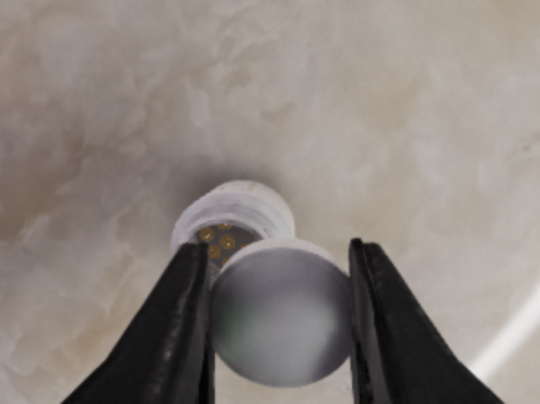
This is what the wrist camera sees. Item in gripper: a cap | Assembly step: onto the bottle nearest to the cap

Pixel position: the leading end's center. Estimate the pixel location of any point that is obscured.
(283, 304)
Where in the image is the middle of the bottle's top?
(224, 267)
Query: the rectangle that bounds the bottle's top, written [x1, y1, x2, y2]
[174, 219, 274, 312]
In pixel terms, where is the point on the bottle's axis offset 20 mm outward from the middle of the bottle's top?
(212, 289)
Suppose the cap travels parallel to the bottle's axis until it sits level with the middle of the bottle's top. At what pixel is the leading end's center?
(284, 278)
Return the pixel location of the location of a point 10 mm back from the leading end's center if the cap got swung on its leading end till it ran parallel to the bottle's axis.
(282, 319)
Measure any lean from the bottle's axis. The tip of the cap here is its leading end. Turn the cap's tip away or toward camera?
toward
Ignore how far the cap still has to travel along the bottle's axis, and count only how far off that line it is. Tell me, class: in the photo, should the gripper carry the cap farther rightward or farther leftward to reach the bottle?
It should carry it farther leftward.
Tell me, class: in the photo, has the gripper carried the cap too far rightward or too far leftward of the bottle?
It has carried it too far rightward.
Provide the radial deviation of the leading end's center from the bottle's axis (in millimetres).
15
